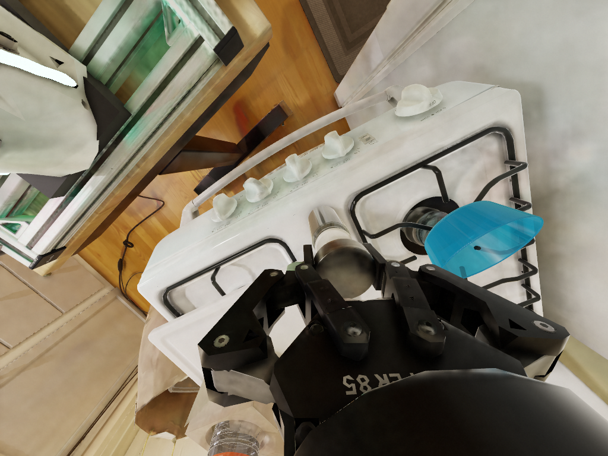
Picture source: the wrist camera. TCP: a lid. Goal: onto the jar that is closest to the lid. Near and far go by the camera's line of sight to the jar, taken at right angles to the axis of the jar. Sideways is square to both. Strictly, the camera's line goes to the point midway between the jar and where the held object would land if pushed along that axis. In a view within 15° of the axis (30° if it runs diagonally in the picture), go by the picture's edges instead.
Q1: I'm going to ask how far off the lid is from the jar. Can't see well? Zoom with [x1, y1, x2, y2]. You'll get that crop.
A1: [250, 180, 390, 320]
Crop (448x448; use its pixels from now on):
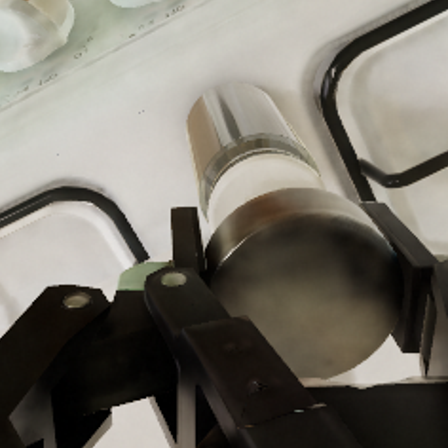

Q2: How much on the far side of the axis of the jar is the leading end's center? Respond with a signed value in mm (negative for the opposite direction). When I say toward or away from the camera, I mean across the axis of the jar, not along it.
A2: -12.0

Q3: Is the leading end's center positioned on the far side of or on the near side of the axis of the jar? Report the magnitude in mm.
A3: 12.0 mm to the near side

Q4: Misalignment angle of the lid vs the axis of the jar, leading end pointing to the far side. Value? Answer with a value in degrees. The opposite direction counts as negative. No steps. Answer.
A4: 0

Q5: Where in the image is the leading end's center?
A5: (291, 270)

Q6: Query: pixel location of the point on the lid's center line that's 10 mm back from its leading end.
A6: (301, 294)

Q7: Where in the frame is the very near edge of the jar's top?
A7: (249, 164)

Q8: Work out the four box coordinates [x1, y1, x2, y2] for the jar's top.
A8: [209, 159, 332, 271]

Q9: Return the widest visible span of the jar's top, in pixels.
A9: 124

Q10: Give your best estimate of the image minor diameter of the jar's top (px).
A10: 109

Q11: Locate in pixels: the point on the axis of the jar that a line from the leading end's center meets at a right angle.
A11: (309, 309)

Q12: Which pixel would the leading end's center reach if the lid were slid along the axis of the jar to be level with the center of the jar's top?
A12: (257, 186)
